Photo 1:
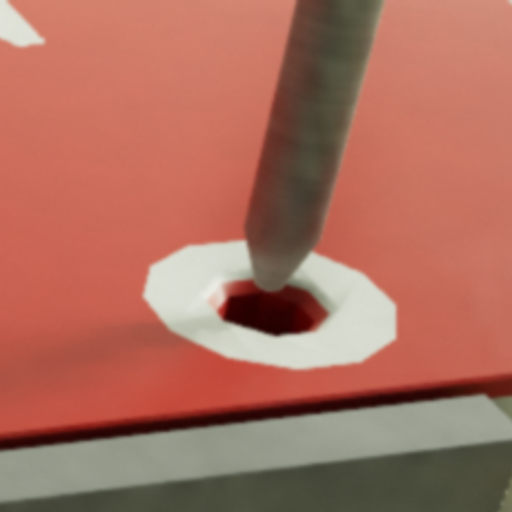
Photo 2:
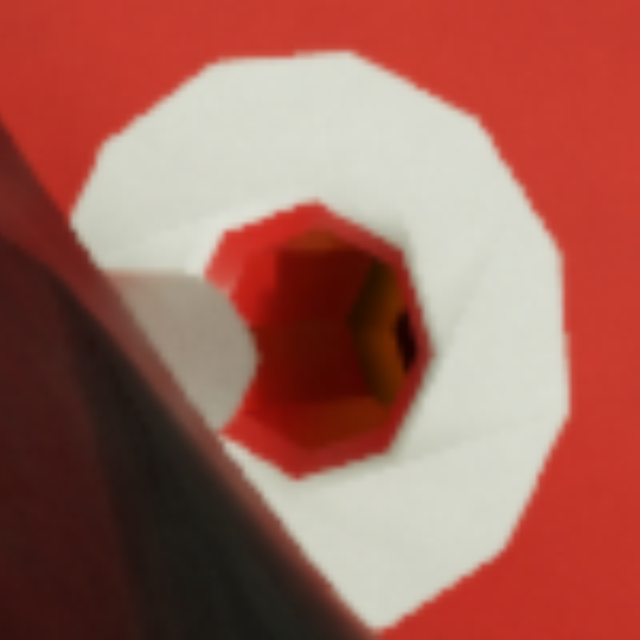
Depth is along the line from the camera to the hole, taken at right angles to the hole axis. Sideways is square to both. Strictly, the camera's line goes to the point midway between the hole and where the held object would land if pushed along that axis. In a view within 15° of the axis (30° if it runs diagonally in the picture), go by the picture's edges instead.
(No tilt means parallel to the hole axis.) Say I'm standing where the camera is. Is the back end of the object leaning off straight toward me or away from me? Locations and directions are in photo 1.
Away
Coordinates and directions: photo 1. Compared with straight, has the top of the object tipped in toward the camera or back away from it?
It has tipped 2 degrees back away from the camera.
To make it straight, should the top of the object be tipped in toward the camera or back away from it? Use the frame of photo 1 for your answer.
It should be tipped 2 degrees in toward the camera.
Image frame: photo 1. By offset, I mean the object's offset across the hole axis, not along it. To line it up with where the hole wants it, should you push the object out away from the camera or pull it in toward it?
Push out
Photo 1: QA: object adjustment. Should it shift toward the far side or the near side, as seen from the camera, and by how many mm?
Far side, 2 mm
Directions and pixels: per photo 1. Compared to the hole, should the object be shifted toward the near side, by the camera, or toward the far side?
Toward the far side, 2 mm.
